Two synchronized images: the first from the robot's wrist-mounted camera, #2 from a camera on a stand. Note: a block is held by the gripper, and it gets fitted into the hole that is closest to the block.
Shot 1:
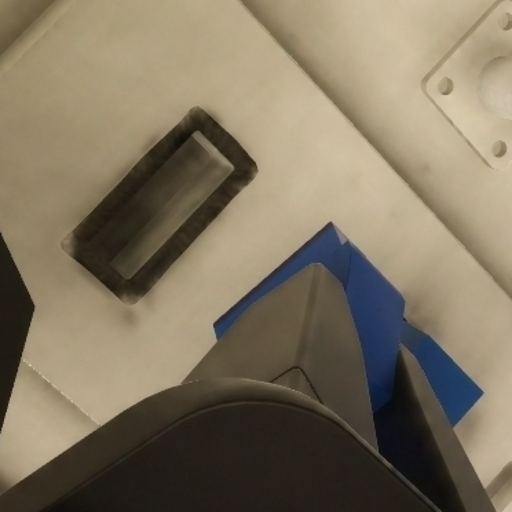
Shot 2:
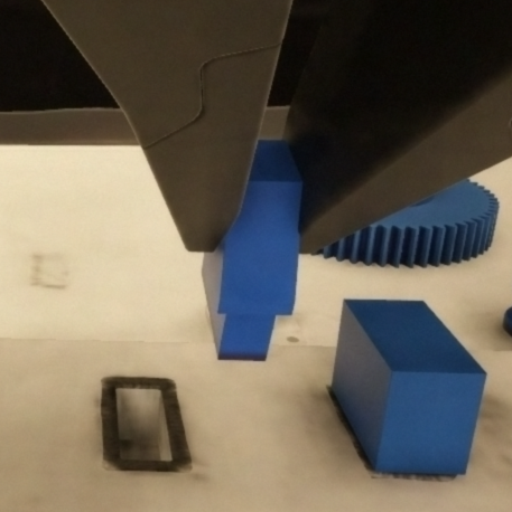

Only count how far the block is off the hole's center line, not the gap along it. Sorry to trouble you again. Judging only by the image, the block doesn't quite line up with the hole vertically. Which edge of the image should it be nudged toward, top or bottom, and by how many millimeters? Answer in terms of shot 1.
Top, 8 mm

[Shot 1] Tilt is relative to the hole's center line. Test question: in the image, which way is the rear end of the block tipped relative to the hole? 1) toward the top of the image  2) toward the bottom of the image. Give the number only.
2

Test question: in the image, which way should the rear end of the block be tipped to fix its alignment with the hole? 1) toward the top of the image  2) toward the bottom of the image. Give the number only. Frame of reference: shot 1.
1

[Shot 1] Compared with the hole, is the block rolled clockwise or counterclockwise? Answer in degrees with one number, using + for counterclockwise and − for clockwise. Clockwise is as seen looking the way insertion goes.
1
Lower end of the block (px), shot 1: x=289, y=290
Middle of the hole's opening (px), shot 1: x=163, y=205
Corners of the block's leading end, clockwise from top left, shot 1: x=212, y=323, x=330, y=220, x=366, y=256, x=249, y=357
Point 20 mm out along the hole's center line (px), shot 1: x=212, y=238
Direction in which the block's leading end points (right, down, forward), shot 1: [-0.21, -0.43, 0.88]
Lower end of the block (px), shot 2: x=231, y=313
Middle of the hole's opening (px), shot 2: x=142, y=419
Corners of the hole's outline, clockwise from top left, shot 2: x=114, y=384, x=161, y=385, x=173, y=461, x=119, y=459
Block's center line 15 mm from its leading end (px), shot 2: x=246, y=232
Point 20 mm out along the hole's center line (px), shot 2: x=147, y=301
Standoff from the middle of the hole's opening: 17 mm
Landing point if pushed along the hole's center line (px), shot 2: x=222, y=414
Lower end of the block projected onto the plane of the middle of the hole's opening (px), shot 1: x=242, y=258

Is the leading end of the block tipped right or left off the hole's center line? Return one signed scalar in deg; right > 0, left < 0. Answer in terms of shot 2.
-3

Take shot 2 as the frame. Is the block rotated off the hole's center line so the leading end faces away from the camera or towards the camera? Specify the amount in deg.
16 degrees away

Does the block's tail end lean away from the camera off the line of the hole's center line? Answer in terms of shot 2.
No
